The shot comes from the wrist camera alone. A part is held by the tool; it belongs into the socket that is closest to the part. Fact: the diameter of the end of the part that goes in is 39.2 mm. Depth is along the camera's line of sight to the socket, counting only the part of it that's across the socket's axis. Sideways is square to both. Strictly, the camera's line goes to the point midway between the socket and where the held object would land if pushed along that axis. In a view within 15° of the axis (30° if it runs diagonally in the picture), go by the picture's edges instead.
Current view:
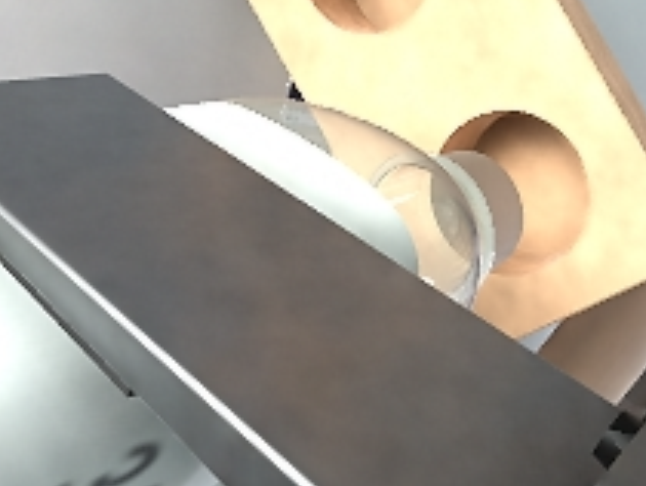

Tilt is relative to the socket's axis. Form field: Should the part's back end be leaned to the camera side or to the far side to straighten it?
The back end should be leaned 11° to the camera side.
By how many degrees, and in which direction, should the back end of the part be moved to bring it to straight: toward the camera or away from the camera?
11°, toward the camera
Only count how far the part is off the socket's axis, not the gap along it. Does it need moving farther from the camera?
No.
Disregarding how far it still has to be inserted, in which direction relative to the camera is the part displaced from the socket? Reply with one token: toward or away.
away
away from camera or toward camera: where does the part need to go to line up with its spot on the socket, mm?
toward camera, 9 mm
